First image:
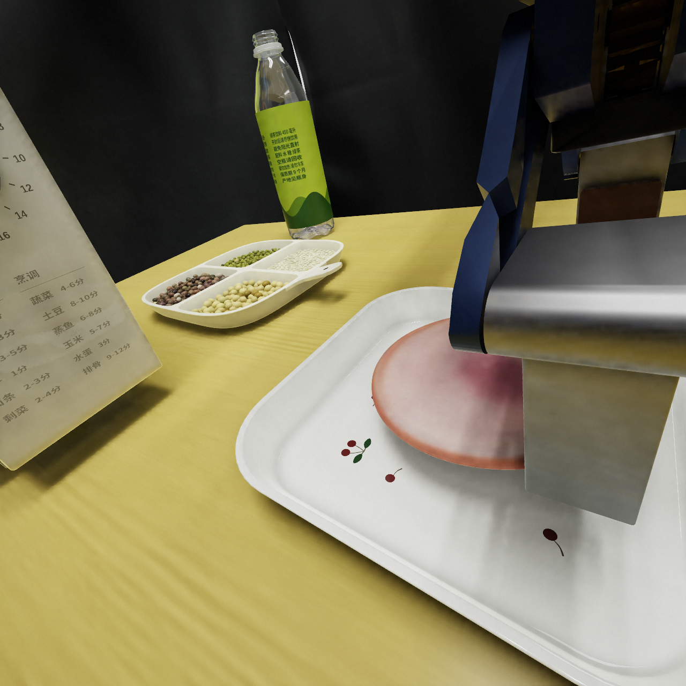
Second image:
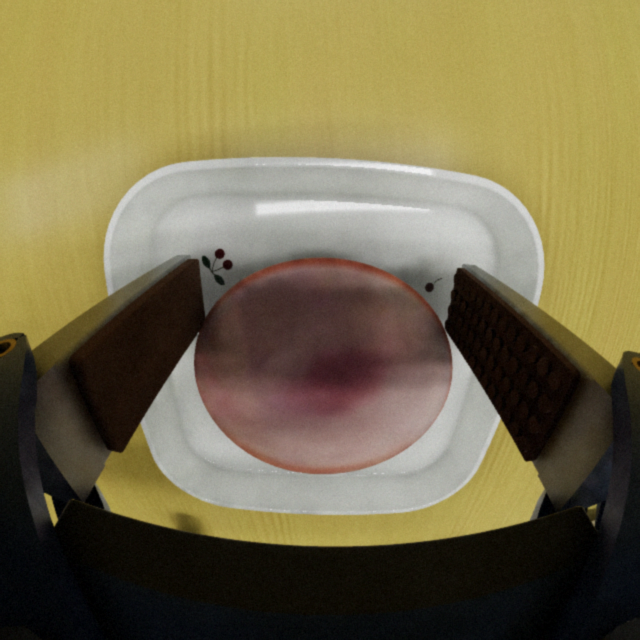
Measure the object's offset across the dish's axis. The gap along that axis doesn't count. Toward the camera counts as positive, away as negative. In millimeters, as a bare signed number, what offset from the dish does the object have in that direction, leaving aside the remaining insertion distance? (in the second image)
5.9

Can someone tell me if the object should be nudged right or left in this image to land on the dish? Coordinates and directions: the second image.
It should be nudged left.

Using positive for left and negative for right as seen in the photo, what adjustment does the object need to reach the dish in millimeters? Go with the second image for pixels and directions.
+0.7 mm

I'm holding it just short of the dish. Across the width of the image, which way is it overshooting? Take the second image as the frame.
To the right.

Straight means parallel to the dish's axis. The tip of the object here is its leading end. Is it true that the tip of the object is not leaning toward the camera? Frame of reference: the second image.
No

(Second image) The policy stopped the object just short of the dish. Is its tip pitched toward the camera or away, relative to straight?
Its tip is pitched toward the camera.
